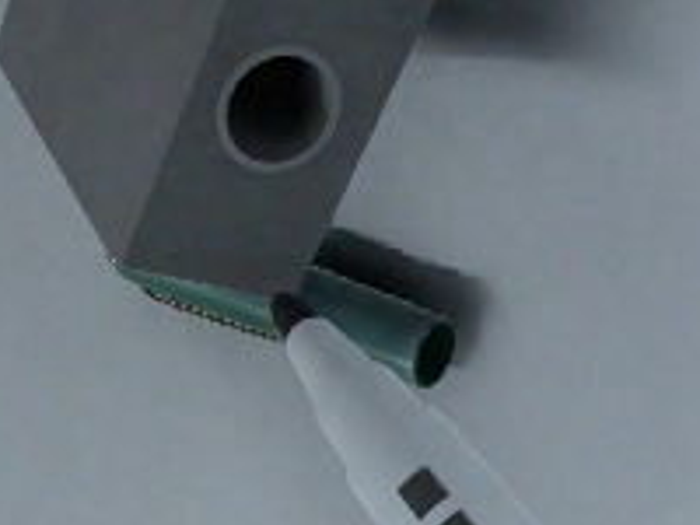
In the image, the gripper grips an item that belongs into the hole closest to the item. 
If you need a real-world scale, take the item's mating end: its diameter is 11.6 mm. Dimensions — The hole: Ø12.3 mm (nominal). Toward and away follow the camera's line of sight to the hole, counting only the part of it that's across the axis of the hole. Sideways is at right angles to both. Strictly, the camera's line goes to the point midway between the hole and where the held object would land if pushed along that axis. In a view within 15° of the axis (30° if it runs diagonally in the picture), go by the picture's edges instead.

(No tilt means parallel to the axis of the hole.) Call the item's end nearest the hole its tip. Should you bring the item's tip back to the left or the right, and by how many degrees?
The right, 2°
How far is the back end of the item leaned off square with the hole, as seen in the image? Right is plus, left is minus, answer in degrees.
2°
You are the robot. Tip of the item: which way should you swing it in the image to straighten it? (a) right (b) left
a
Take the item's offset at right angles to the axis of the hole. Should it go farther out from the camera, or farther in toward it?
Farther in toward the camera, 11.6 mm.
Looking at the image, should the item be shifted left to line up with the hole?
No
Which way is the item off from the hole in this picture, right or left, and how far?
Left, 12.9 mm
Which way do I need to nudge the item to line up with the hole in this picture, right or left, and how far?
Right, 12.9 mm
